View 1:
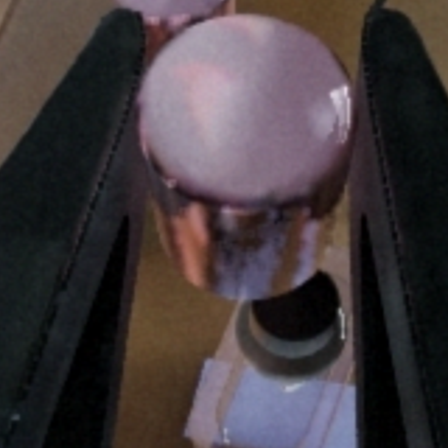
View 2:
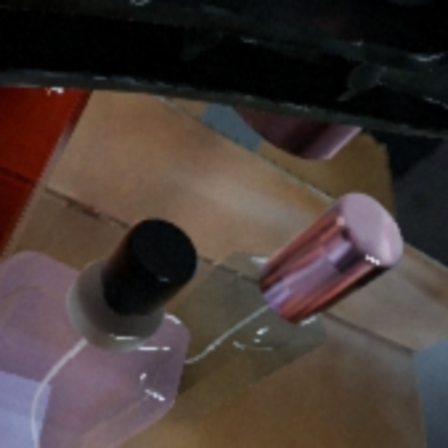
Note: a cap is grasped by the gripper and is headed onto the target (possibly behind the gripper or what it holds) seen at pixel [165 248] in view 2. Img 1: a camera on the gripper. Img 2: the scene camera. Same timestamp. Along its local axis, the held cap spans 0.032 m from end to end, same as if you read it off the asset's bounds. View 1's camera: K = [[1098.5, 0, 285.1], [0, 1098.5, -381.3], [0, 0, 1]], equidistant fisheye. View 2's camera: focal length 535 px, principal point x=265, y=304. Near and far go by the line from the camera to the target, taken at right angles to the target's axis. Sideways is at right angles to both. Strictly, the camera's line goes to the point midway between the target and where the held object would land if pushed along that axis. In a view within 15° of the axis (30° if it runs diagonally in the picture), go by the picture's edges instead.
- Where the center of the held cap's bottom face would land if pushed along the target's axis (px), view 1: x=247, y=284
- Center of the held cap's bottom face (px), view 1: x=247, y=218
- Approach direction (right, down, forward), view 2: [-0.58, 0.44, 0.68]
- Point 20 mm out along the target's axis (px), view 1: x=301, y=253
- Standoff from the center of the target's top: 26.2 mm
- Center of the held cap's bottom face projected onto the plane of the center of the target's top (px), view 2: x=174, y=218
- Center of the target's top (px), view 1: x=295, y=299
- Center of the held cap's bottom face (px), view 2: x=278, y=95
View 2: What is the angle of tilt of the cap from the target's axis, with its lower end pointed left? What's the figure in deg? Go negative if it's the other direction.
0
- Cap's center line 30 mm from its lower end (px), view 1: x=246, y=104
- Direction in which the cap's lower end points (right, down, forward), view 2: [-0.58, 0.44, 0.69]
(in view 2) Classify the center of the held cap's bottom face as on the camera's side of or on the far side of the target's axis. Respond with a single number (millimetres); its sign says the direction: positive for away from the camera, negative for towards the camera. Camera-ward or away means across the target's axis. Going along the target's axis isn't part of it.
6.1
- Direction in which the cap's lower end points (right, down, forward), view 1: [-0.03, 0.77, 0.63]
